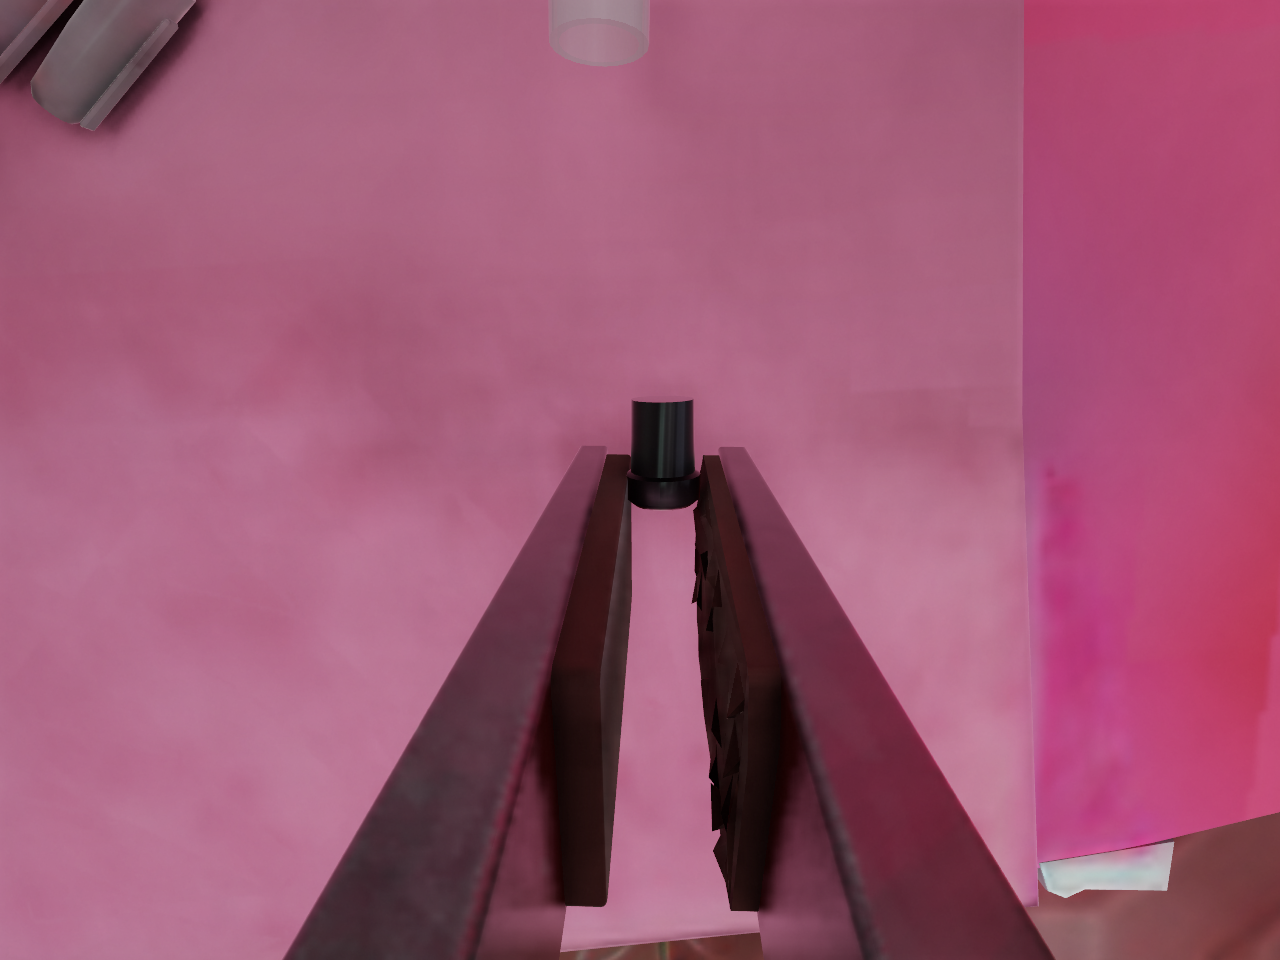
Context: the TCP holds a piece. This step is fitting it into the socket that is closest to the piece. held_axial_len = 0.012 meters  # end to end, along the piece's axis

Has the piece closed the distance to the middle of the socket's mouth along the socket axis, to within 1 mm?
No

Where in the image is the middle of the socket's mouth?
(599, 44)

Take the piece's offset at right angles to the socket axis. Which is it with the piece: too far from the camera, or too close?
Too far from the camera, 1.9 mm.

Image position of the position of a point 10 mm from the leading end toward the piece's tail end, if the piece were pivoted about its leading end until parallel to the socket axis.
(659, 486)

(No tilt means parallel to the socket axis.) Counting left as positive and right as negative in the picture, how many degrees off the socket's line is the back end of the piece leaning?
-2°

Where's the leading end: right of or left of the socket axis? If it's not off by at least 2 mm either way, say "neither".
Right

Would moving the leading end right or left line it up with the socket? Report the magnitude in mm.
7.1 mm left

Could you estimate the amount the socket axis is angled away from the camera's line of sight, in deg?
67

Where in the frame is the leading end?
(662, 398)

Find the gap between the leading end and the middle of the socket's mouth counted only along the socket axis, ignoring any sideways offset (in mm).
33.9

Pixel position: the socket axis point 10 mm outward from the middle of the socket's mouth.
(598, 158)

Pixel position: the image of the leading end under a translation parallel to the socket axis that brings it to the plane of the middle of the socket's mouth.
(671, 55)

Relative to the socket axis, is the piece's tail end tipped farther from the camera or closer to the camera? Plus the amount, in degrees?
1 degree farther

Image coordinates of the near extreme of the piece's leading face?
(663, 402)
